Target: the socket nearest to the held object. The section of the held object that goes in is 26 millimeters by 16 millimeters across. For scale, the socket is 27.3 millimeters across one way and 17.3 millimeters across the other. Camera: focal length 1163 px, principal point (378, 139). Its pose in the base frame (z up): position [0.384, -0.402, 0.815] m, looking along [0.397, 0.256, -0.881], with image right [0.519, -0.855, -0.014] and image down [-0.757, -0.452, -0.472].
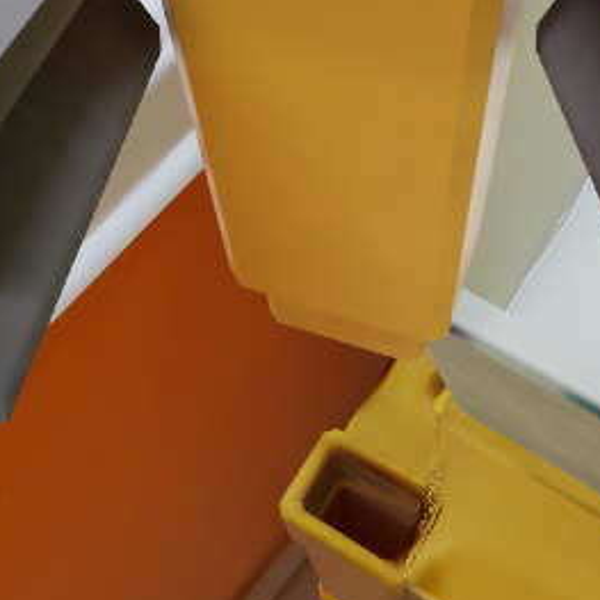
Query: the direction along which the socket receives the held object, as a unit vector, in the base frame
[0.00, 0.00, -1.00]
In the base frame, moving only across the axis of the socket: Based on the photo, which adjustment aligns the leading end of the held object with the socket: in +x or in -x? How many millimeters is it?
-x, 10.2 mm
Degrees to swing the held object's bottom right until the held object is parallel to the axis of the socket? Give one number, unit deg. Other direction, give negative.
1
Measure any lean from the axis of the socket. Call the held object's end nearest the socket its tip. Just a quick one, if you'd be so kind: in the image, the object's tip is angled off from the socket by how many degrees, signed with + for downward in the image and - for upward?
+2°
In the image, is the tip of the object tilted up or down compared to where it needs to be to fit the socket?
down
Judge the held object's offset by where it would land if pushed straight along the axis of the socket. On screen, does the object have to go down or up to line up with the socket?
Down
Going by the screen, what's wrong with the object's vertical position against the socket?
It's high
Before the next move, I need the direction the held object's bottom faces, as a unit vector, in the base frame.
[-0.03, 0.00, -1.00]
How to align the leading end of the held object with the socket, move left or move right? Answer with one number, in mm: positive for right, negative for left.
-2.5
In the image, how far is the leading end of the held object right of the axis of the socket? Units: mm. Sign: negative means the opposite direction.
2.5
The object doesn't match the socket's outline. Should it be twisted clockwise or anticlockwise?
clockwise
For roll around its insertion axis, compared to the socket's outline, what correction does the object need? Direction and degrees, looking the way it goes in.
Clockwise 14°
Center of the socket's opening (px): (361, 505)
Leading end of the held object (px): (357, 297)
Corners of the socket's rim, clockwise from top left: (334, 447), (426, 503), (390, 565), (297, 506)
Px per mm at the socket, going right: 4.0
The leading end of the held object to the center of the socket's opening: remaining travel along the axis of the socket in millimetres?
Hard to tell when looking along the axis: roughly 95 to 127 mm. A look from the side would help.
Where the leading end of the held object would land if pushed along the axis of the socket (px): (371, 462)
